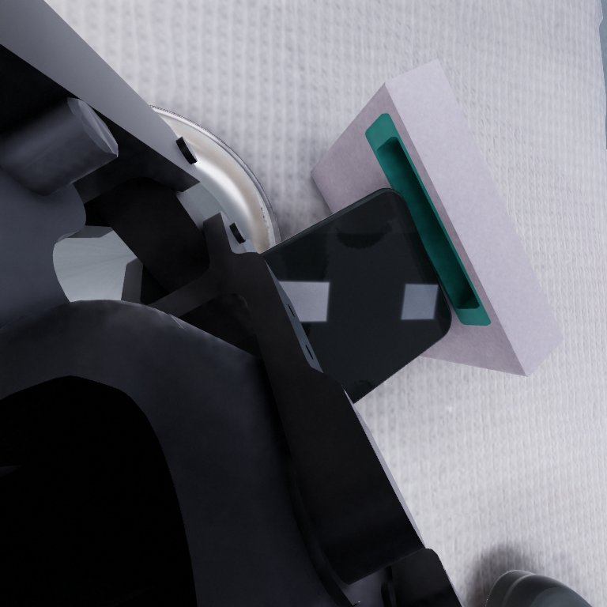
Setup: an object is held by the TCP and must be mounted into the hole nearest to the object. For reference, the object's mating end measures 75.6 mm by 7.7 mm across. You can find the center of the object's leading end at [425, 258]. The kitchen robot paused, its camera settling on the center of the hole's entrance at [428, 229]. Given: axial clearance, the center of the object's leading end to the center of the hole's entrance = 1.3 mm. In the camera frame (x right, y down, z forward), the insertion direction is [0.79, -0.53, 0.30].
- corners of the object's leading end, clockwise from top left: [393, 194], [403, 190], [456, 318], [444, 316]
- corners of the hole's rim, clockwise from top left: [375, 150], [395, 133], [481, 308], [456, 308]
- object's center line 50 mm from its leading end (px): [338, 313]
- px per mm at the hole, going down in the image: 2.3
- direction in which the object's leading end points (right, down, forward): [0.83, -0.51, 0.22]
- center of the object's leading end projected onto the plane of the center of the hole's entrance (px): [427, 256]
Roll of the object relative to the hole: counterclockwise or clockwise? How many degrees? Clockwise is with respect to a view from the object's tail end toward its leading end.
clockwise, 5°
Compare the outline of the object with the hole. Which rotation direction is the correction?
Counterclockwise
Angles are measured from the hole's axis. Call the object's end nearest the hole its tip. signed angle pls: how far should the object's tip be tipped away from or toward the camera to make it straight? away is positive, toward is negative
+4°
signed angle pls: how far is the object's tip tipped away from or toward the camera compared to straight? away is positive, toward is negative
-4°
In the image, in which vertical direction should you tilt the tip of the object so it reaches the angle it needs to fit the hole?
Up
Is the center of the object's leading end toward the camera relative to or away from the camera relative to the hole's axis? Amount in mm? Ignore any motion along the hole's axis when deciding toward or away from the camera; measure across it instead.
away, 11 mm
